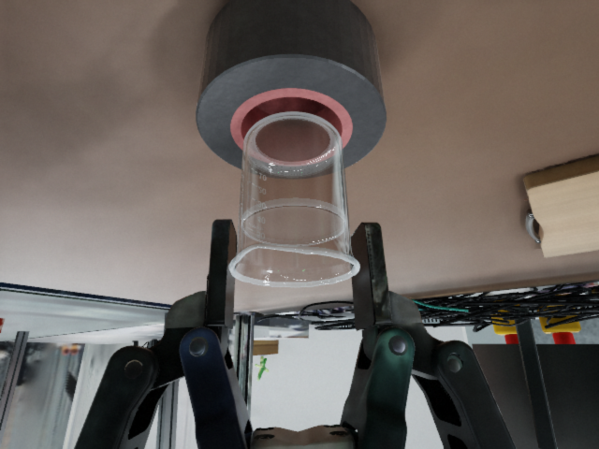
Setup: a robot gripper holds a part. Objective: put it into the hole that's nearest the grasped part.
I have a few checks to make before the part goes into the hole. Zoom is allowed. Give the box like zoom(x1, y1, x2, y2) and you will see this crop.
zoom(130, 0, 460, 330)
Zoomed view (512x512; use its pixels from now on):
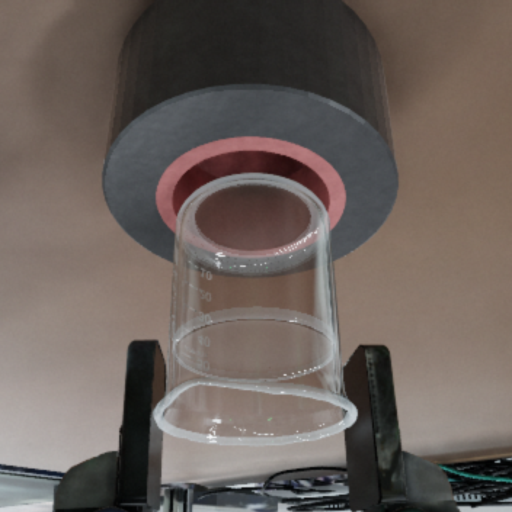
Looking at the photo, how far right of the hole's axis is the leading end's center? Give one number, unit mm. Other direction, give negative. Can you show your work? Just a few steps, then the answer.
Leading end at (253, 218), hole at (251, 207)
Gap along the axis ≈ 2.3 mm
Pushed straight in, it lands at (253, 211)
Its miss has a component of 2.0 px right
Scale that way ≈ 3.49 px/mm
Offset = 2.0 / 3.49 = 0.6 mm
Answer: 0.6
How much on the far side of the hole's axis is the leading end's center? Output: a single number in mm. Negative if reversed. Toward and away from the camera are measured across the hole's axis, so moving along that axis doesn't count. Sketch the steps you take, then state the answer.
Leading end at (253, 218), hole at (251, 207)
Gap along the axis ≈ 2.3 mm
Pushed straight in, it lands at (253, 211)
Its miss has a component of 4.3 px farther from the camera
Scale that way ≈ 2.18 px/mm
Offset = 4.3 / 2.18 = 2.0 mm
Answer: 2.0
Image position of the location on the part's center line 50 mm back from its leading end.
(254, 382)
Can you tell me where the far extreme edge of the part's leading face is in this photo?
(253, 257)
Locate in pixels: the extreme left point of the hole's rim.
(172, 207)
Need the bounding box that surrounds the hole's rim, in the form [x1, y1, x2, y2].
[172, 150, 329, 250]
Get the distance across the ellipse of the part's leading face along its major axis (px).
141 px
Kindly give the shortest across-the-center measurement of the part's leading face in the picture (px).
89 px
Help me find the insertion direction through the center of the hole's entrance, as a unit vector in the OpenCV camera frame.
[-0.01, -0.93, 0.38]
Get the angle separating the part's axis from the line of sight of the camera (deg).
52°
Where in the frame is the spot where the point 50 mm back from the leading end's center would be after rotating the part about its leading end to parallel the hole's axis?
(253, 384)
